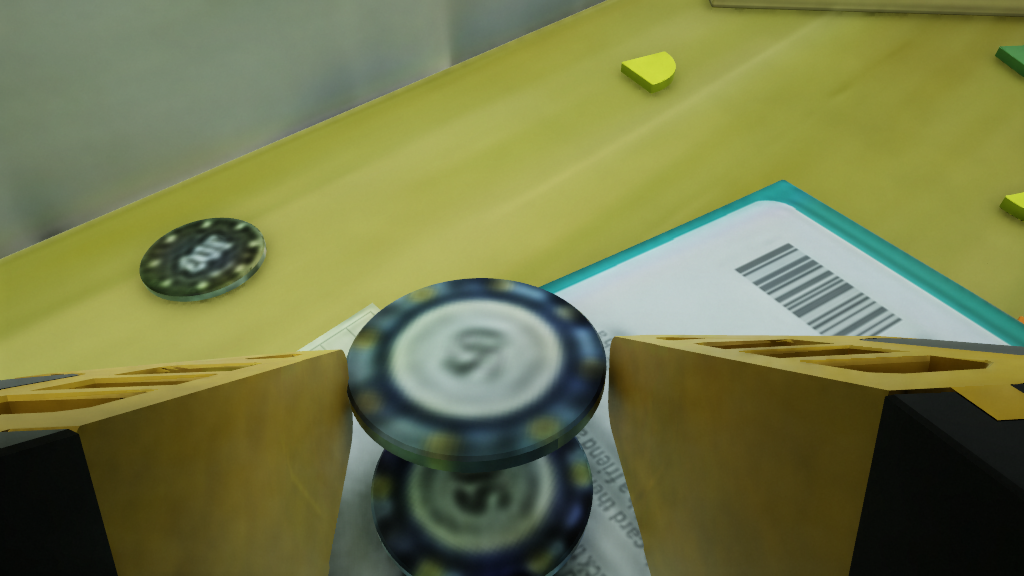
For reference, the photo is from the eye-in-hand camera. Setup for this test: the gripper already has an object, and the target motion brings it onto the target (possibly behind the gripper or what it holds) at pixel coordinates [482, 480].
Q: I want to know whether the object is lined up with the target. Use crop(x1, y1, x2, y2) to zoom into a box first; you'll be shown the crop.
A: crop(330, 166, 740, 576)
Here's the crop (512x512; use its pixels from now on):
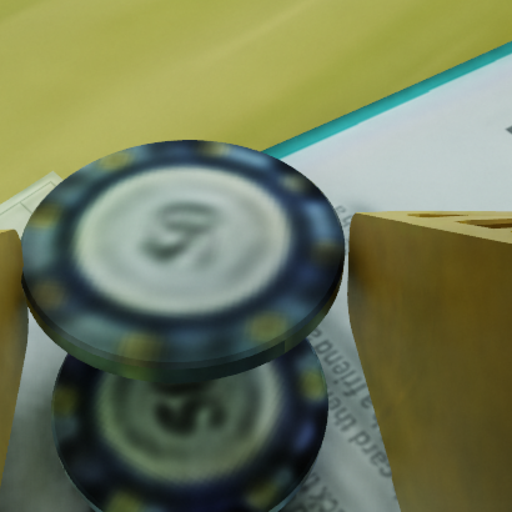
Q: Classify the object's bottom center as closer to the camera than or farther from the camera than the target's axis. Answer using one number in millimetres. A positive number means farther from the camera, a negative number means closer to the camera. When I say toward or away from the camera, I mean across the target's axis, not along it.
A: 4.1
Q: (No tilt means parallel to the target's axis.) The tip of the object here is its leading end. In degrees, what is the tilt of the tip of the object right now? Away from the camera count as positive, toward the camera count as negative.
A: -7°
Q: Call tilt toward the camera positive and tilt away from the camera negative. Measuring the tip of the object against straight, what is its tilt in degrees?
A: +7°
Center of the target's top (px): (189, 392)
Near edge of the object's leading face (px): (194, 385)
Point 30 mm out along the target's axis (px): (179, 262)
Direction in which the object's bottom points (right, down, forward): [0.01, 0.79, 0.61]
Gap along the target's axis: 26.5 mm
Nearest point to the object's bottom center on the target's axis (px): (180, 280)
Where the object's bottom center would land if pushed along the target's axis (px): (191, 366)
